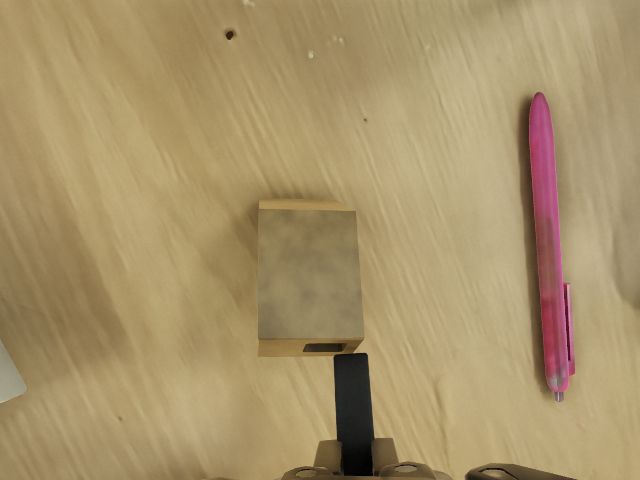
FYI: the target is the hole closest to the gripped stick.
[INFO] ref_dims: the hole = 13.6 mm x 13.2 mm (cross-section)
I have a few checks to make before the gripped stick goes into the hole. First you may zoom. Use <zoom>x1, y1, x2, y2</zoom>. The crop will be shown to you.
<zoom>250, 260, 470, 480</zoom>
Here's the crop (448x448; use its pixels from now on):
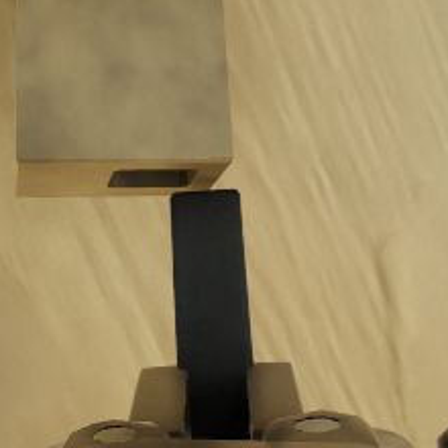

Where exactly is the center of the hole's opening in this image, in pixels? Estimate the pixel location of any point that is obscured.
(151, 178)

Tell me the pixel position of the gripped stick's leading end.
(205, 198)

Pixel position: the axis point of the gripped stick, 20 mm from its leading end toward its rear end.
(213, 326)

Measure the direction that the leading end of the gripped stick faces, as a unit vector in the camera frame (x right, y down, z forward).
[-0.03, -0.87, 0.49]

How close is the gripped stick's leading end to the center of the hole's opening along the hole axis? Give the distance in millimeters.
3 mm

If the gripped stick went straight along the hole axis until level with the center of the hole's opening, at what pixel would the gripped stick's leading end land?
(204, 182)

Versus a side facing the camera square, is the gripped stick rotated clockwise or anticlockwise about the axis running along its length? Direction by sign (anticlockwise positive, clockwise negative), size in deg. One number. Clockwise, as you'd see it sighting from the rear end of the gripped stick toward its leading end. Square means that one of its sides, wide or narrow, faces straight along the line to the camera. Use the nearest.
1.6

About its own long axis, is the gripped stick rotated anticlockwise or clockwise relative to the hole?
Anticlockwise

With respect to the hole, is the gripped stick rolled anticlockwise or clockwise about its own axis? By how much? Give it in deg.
12.1 degrees anticlockwise

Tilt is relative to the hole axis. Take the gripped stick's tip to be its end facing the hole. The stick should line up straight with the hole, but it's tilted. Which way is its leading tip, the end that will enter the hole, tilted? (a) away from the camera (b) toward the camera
a

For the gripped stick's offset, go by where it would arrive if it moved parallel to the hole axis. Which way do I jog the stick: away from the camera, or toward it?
toward

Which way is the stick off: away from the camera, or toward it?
away
